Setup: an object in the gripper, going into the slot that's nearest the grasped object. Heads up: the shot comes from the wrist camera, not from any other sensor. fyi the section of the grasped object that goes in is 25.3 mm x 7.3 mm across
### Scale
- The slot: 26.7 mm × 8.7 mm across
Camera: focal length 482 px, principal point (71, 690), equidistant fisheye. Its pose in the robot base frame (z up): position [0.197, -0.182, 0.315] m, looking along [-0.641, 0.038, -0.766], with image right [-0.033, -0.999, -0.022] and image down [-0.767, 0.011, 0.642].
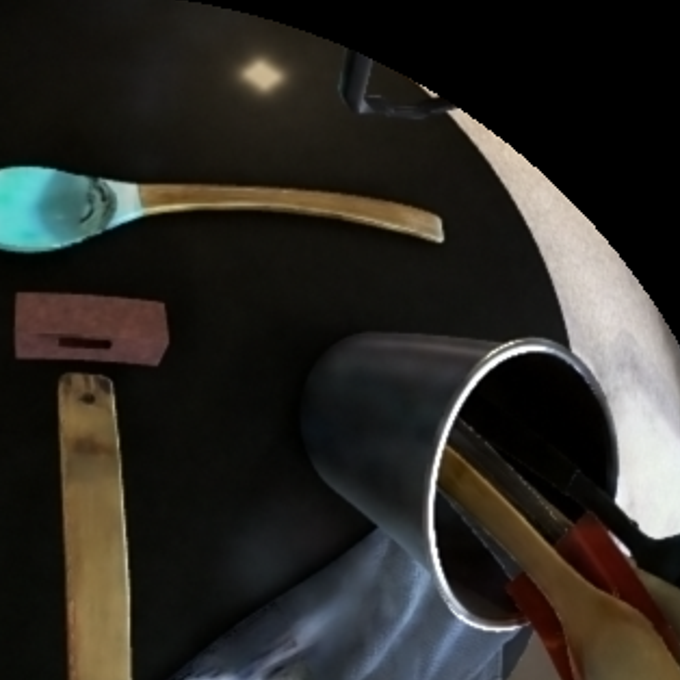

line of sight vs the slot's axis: 54°
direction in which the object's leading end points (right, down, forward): [-0.02, -0.99, 0.15]
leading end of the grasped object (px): (85, 377)
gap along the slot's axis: 21 mm

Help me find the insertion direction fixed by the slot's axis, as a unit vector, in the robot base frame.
[0.82, 0.00, -0.57]
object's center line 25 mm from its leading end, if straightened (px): (86, 421)

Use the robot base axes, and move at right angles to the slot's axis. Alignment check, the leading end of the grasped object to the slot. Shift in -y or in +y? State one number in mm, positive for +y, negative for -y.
0
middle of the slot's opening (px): (84, 343)

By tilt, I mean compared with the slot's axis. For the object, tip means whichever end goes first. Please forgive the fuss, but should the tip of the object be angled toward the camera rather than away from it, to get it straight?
Yes

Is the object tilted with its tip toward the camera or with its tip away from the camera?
It's tilted 14° with its tip away from the camera.
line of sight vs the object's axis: 44°
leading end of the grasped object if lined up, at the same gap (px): (85, 376)
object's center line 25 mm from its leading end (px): (87, 414)

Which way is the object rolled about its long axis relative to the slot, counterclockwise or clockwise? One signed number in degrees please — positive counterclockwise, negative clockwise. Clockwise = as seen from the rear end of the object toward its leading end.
-3
